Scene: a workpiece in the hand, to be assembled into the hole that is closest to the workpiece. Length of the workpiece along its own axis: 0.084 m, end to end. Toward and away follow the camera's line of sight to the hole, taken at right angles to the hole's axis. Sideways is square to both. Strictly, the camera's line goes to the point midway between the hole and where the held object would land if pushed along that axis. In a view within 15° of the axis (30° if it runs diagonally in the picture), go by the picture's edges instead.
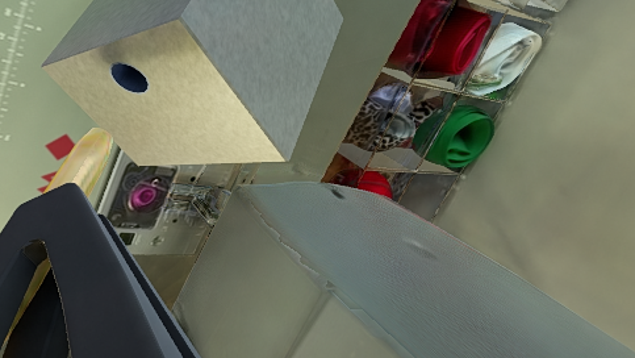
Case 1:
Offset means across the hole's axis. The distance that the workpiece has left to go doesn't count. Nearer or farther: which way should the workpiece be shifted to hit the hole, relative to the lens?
Nearer
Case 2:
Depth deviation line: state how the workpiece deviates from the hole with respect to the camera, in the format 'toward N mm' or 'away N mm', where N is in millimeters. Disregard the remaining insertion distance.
away 4.3 mm
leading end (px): (103, 133)
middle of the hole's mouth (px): (129, 78)
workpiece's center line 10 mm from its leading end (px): (84, 164)
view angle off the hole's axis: 57°
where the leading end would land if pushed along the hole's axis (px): (131, 90)
